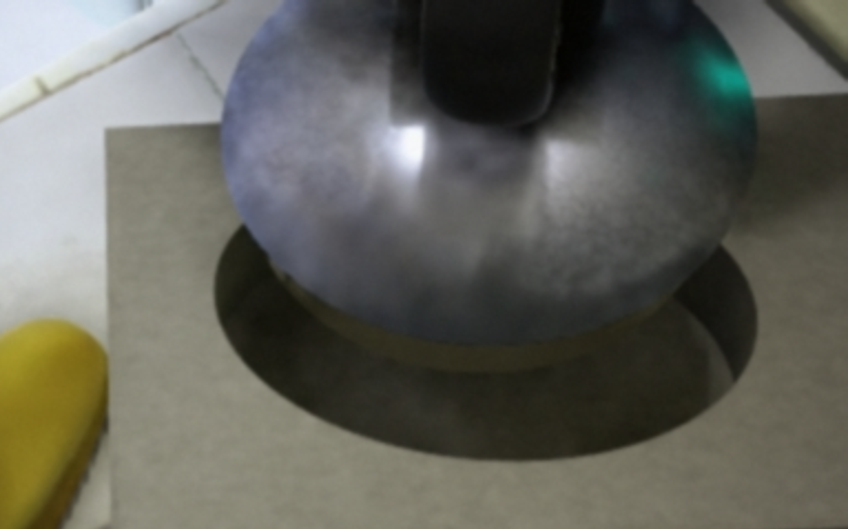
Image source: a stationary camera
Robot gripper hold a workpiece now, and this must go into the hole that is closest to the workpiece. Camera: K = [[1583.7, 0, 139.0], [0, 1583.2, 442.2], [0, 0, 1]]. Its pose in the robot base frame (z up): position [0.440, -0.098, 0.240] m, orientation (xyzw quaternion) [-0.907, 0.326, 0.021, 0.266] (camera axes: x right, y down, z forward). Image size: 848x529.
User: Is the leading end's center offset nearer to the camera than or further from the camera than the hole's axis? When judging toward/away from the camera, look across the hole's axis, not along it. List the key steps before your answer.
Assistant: Leading end at (476, 176), hole at (478, 287)
Gap along the axis ≈ 13.3 mm
Pushed straight in, it lands at (467, 252)
Its miss has a component of 33.8 px further from the camera
Scale that way ≈ 3.7 px/mm
Offset = 33.8 / 3.7 = 9.1 mm
Answer: further

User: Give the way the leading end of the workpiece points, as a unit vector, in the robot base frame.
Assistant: [-0.07, 0.06, -1.00]

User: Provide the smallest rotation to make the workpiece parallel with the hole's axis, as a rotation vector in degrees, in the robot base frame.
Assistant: [-15, 16, 2]

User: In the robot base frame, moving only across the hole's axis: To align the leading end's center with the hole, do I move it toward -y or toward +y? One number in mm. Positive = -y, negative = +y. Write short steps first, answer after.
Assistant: Move to the right ≈ 2.3 mm, along [0.67, -0.74, -0.09]
Move further from the camera ≈ -9.1 mm, along [0.66, 0.65, -0.38]
y: 2.3 × -0.74 + -9.1 × 0.65 = -7.6 mm
Answer: 7.6

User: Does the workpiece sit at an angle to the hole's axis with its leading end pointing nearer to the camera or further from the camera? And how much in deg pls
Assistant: 22° further

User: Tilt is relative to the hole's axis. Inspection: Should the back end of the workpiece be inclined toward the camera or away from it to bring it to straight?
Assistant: The back end should be inclined 22° away from the camera.

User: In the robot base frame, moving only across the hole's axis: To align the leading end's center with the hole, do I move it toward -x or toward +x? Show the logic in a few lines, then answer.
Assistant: Move to the right ≈ 2.3 mm, along [0.67, -0.74, -0.09]
Move further from the camera ≈ -9.1 mm, along [0.66, 0.65, -0.38]
x: 2.3 × 0.67 + -9.1 × 0.66 = -4.5 mm
Answer: -x

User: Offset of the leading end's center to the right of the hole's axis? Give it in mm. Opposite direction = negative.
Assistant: -2.3

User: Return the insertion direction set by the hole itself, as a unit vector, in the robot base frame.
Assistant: [-0.34, -0.19, -0.92]

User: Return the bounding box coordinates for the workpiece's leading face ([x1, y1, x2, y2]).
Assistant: [249, 6, 713, 371]

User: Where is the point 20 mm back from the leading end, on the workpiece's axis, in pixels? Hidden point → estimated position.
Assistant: (485, 86)

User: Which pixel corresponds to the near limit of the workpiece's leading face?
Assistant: (453, 371)

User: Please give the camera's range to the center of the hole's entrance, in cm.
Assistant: 24.3 cm

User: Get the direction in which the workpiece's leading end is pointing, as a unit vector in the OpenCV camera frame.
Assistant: [0.12, 0.47, 0.87]

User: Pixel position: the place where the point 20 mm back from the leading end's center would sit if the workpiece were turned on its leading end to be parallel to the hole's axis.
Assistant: (490, 52)

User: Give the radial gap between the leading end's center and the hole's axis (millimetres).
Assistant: 9.4
